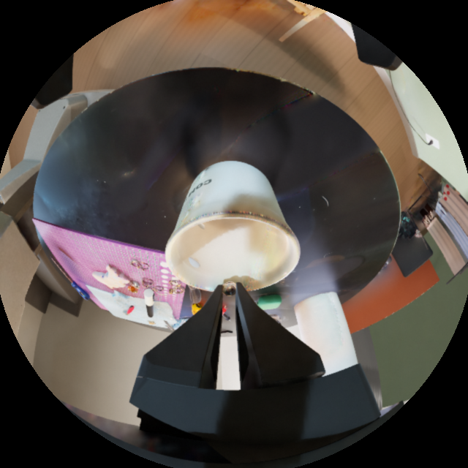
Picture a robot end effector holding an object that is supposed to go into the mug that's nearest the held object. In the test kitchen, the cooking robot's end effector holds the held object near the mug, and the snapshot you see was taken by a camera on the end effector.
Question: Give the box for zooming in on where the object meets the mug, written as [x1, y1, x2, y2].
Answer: [120, 160, 370, 410]
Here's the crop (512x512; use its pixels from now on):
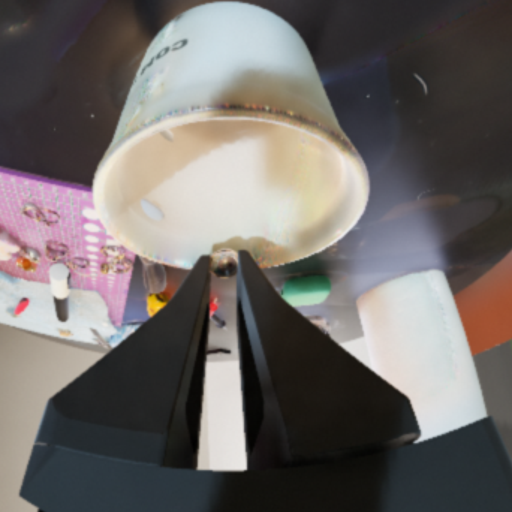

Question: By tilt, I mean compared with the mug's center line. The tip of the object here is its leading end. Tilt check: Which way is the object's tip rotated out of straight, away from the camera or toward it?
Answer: The tip is rotated 23° away from the camera.

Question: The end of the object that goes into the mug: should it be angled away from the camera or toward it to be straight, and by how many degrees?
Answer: Toward the camera, 23°

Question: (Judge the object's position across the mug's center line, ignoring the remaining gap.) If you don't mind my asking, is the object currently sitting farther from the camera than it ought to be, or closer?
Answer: farther
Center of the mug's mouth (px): (228, 218)
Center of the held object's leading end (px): (224, 262)
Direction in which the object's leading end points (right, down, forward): [-0.05, -0.40, 0.91]
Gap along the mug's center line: 2.9 mm
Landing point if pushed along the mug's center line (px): (224, 254)
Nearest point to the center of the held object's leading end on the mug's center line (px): (229, 227)
